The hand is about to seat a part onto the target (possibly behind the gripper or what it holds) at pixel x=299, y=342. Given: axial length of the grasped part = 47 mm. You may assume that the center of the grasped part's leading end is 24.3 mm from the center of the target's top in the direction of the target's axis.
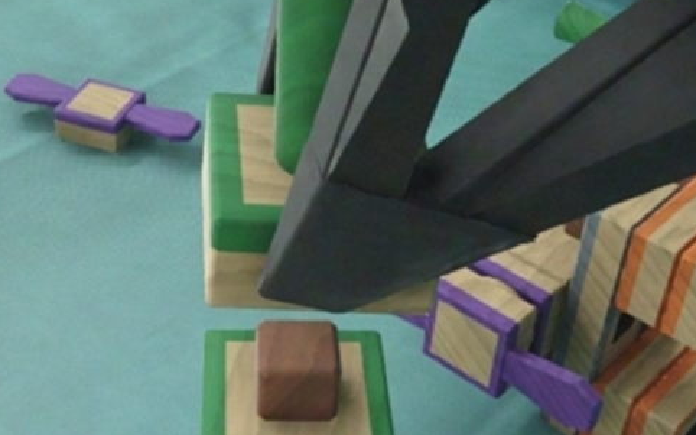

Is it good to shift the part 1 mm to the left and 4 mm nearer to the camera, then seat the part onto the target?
Not yet. That move goes the wrong way. Tilt the part's upper end 4.3° to the left, pivoting on its leading end. Move the part 1 mm to the left and 4 mm further from the camera. Then guide it straight on.
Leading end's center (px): x=309, y=243
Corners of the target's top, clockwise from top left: x=258, y=315, x=335, y=315, x=341, y=370, x=260, y=370
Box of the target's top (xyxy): [258, 315, 341, 370]
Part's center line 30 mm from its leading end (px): x=338, y=68
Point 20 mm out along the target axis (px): x=305, y=247
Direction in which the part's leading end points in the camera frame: [-0.10, 0.79, 0.61]
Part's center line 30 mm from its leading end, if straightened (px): x=321, y=67
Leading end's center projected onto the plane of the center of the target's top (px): x=302, y=361
